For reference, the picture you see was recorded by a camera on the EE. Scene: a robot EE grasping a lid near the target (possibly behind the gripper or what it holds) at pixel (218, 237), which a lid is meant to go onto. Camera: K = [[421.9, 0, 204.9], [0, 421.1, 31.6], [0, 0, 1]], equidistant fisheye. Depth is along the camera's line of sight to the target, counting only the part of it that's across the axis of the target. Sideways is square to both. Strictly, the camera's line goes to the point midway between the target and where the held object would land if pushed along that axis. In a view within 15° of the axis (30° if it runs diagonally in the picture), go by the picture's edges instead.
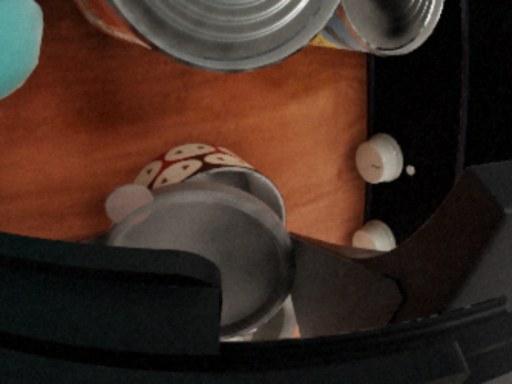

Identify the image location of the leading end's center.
(197, 263)
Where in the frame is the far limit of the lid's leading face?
(240, 321)
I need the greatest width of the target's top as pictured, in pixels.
155
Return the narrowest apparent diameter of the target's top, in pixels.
121
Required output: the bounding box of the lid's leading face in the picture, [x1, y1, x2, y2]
[104, 179, 291, 328]
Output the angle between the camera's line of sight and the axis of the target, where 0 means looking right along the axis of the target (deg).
38
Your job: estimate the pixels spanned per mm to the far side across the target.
1.9
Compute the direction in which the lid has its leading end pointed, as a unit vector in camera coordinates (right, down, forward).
[0.01, -0.05, 1.00]
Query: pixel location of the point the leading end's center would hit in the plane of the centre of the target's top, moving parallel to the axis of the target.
(183, 242)
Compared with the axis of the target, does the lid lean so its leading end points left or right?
Right
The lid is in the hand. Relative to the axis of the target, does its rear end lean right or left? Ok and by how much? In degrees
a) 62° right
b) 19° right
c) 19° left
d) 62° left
c
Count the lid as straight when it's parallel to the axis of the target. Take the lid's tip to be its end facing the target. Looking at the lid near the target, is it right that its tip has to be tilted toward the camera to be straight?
Yes
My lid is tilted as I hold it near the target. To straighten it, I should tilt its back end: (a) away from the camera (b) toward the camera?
a
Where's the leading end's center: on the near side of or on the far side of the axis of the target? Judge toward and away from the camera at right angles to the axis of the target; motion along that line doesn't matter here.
Near side
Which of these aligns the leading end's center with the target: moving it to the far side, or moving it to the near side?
Far side
